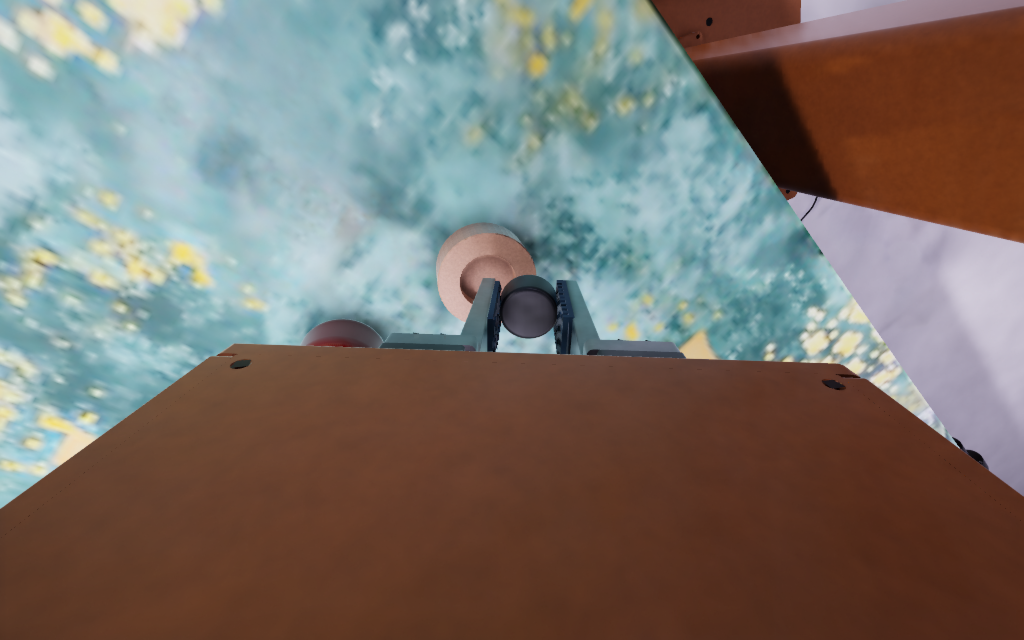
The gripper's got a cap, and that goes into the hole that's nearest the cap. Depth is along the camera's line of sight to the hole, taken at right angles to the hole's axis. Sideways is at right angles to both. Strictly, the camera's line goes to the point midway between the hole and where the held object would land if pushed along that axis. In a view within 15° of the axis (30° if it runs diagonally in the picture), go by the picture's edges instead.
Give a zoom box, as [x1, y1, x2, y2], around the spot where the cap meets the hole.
[420, 150, 620, 350]
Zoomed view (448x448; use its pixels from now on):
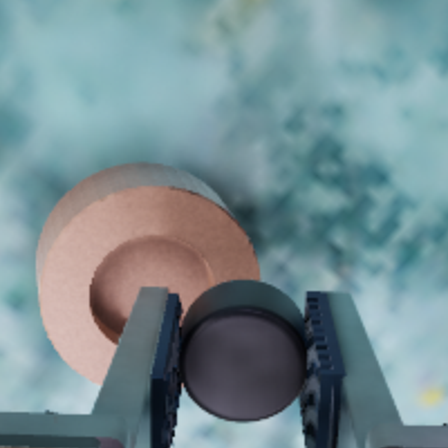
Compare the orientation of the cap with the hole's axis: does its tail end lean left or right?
Left
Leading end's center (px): [243, 337]
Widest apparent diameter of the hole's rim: 127 px
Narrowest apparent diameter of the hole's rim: 117 px
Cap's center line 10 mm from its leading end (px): [243, 359]
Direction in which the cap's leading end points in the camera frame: [0.04, -0.47, 0.88]
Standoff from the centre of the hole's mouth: 27.7 mm
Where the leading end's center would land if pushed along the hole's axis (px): [215, 288]
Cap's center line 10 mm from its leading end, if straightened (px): [255, 358]
